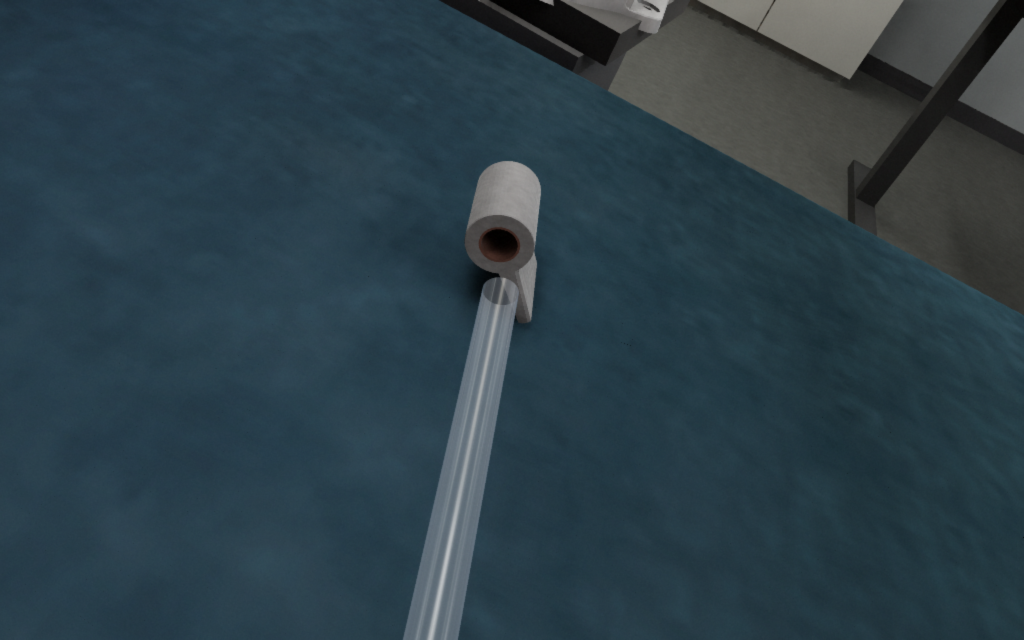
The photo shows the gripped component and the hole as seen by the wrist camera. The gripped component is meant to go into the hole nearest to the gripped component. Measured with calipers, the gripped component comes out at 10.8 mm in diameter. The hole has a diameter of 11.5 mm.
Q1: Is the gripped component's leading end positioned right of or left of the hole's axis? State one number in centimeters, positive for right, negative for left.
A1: 0.3

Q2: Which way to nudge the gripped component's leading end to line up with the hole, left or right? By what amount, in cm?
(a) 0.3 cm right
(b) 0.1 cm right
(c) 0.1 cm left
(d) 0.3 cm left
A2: d

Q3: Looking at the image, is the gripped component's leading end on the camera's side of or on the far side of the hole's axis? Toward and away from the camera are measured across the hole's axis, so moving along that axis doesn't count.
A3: Far side

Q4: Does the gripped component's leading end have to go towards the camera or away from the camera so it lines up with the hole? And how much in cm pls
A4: 0.3 cm towards

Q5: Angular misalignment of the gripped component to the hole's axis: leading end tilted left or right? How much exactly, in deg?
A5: 2° right

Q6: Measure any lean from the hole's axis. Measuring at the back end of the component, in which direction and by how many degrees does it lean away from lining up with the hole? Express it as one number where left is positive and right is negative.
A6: +2°

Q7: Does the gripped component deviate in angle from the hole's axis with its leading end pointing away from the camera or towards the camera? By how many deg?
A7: 5° towards

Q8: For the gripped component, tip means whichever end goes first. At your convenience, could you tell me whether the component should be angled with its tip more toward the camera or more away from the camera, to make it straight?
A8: Away

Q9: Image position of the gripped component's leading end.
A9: (500, 291)

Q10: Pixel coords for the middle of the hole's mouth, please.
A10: (499, 244)

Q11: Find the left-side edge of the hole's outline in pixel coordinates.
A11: (481, 241)

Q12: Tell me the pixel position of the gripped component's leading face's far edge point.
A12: (498, 304)

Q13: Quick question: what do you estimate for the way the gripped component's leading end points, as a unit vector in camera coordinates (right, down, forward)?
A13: [0.12, -0.68, 0.72]

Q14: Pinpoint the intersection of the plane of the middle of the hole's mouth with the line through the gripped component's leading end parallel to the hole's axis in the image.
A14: (506, 254)

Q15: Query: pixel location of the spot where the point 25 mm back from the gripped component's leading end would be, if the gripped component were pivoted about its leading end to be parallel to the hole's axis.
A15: (492, 345)
